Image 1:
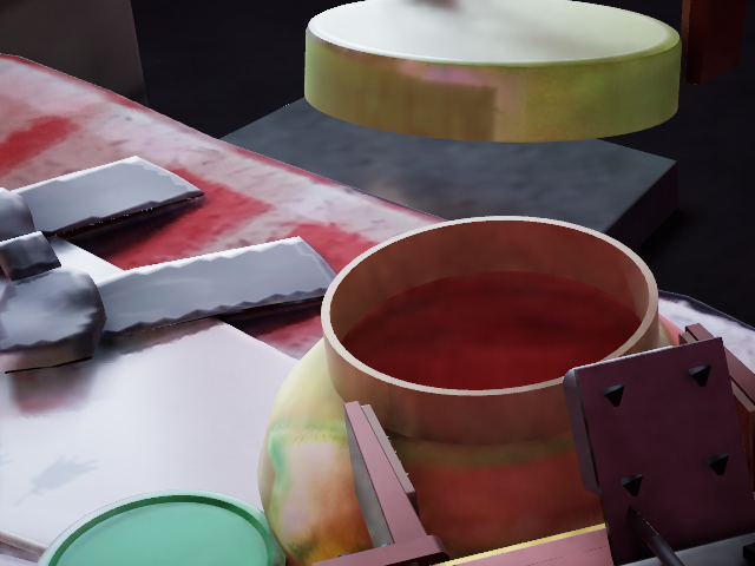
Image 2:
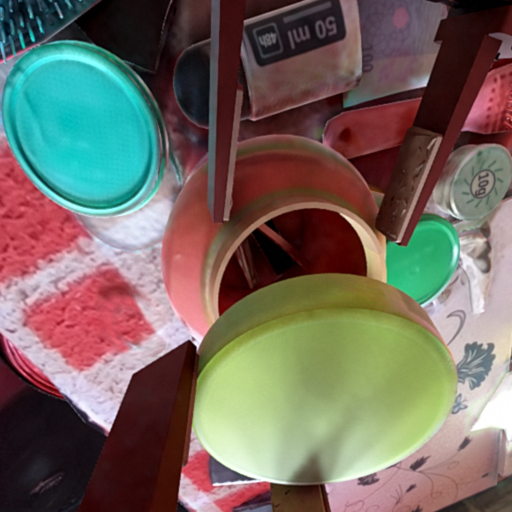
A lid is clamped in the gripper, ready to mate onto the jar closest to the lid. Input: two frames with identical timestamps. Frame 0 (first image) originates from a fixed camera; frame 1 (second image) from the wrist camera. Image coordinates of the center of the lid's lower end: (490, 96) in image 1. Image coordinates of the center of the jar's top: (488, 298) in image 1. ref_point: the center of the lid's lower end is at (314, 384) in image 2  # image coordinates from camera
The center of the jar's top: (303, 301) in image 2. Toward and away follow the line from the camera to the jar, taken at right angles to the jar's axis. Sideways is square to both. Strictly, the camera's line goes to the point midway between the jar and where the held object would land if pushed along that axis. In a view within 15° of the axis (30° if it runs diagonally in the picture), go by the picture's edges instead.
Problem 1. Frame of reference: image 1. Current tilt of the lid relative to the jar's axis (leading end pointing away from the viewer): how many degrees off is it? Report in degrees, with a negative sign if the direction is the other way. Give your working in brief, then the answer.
Leading end at (490, 96)
10 mm back along its center line: (492, 53)
If it were straight, that would be at (487, 56)
The difference has a component of 4.2 px away from the viewer
At about 1.87 px/mm, that's 4.2 / 1.87 = 2.2 mm
Its back end leans asin(2.2 / 10) = 13° that way, so its leading end points toward the viewer
Final answer: -13

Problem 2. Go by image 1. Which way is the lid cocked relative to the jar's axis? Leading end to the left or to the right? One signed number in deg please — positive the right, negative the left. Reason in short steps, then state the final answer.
Leading end at (490, 96)
10 mm back along its center line: (492, 53)
If it were straight, that would be at (487, 56)
The difference has a component of 4.9 px to the right
At about 4.46 px/mm, that's 4.9 / 4.46 = 1.1 mm
Its back end leans asin(1.1 / 10) = 6° that way, so its leading end points to the left
Final answer: -6

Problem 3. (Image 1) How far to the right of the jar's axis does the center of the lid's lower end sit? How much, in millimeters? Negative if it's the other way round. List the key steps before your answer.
Leading end at (490, 96), jar at (488, 298)
Gap along the axis ≈ 44.7 mm
Pushed straight on, it lands at (502, 265)
Its miss has a component of 16.2 px to the right
Scale that way ≈ 4.26 px/mm
Offset = 16.2 / 4.26 = 3.8 mm
Final answer: 3.8

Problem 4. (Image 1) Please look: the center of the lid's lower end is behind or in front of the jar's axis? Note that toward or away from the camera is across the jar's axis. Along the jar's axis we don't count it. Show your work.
Image 1: leading end at (490, 96), jar at (488, 298)
Image 2: leading end at (314, 384), jar at (303, 301)
Let g be the gap along the axis, d the offset away from image 1's camera, and s the offset to the right in image 1
s ≈ 3.8 mm
In image 1 it looks 45.7 mm out along the axis: 0.85 g + 0.53 d = 45.7
In image 2 it looks -14.8 mm across the axis (right is positive): -0.9 d - 0.44 s = -14.8
Solving: g = 44.7 mm, d = 14.6 mm
Final answer: behind
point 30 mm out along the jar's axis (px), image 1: (479, 185)
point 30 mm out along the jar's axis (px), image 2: (328, 332)
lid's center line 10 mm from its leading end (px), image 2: (318, 405)
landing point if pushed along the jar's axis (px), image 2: (280, 327)
